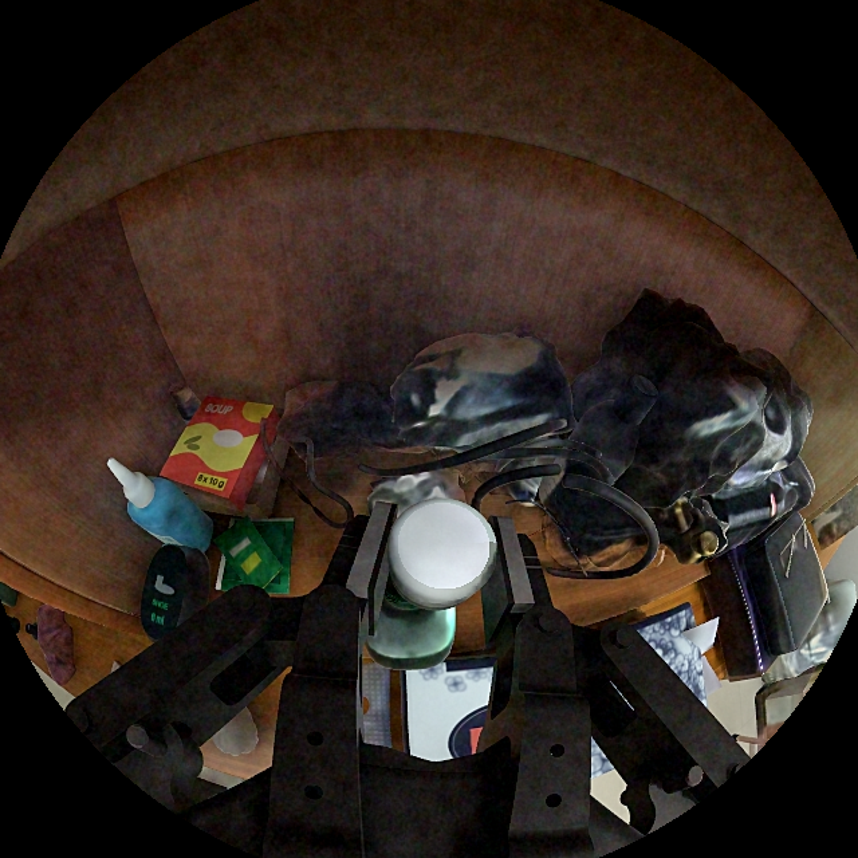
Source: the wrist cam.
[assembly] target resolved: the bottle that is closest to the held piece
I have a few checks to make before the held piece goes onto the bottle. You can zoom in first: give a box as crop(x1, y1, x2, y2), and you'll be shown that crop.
crop(330, 480, 520, 670)
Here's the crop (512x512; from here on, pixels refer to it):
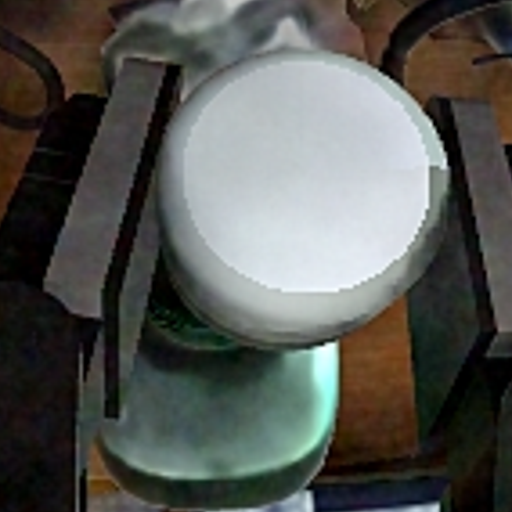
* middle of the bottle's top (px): (210, 248)
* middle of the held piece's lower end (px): (284, 231)
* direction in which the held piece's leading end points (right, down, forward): [-0.08, 0.63, 0.77]
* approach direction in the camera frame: [-0.07, 0.63, 0.77]
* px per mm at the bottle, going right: 7.5

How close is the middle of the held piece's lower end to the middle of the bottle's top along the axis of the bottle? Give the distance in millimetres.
Can't tell exactly when looking along the axis: roughly 3 to 16 mm. A look from the side would help.
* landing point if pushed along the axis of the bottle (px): (278, 247)
